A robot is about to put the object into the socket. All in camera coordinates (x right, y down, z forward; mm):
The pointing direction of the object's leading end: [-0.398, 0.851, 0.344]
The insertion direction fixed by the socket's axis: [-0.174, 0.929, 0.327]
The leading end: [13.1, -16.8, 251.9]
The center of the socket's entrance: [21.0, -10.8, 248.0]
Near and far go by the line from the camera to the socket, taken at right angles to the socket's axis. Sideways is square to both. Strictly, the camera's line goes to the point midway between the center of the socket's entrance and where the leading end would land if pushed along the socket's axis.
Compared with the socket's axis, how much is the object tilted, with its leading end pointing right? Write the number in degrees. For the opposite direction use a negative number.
-14
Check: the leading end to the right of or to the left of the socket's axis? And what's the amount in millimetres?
9 mm left
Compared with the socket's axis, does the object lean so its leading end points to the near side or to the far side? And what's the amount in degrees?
1° to the far side
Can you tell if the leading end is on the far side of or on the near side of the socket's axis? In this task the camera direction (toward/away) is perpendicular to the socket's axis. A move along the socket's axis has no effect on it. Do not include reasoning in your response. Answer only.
Far side
